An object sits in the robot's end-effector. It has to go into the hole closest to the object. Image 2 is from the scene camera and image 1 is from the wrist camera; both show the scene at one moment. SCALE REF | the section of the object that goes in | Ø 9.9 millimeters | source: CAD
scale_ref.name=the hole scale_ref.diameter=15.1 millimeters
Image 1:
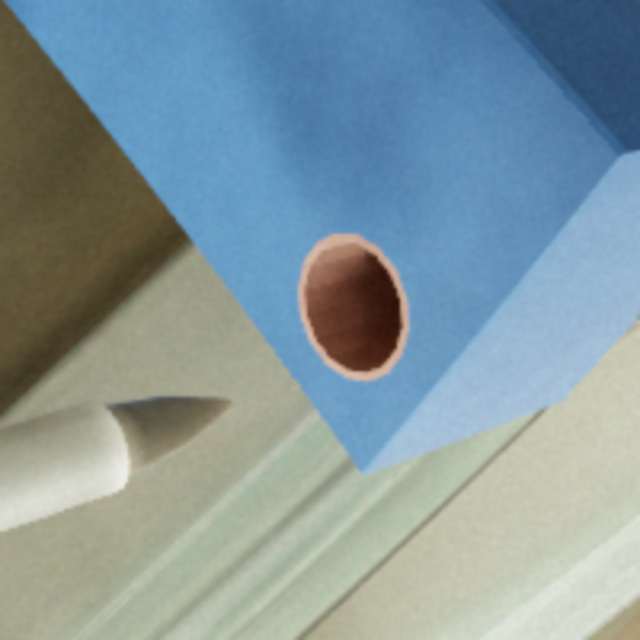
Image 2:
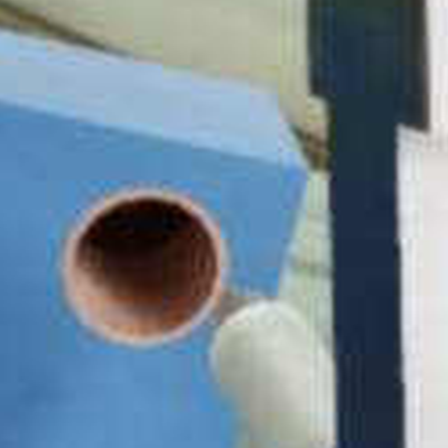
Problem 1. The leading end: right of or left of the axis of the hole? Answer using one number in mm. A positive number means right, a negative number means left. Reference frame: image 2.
7.1
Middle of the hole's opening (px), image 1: [352, 307]
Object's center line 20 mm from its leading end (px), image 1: [78, 454]

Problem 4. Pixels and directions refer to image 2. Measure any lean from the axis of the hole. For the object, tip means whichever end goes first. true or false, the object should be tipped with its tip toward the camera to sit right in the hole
false
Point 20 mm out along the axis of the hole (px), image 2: [158, 321]
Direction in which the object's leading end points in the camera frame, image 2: [-0.34, -0.26, 0.90]
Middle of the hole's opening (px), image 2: [145, 267]
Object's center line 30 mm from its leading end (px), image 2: [295, 405]
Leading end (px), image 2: [226, 291]
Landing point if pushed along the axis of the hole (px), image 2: [209, 240]

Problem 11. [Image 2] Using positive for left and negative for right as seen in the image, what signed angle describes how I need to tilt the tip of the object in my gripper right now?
-5°

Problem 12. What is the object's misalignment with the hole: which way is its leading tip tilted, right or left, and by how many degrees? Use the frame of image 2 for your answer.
Left, 5 degrees

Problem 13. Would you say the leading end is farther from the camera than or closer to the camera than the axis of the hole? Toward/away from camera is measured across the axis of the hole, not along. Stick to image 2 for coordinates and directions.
Closer

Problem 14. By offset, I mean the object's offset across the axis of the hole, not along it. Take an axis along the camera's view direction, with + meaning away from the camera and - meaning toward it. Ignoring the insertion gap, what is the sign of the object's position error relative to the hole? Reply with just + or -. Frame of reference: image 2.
-
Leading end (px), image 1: [230, 403]
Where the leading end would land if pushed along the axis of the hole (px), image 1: [349, 366]

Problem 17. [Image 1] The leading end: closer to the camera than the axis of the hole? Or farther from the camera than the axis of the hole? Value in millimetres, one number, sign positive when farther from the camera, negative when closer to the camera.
3.2

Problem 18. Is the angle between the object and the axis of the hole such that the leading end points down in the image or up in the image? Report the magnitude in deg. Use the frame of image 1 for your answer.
Up, 1°
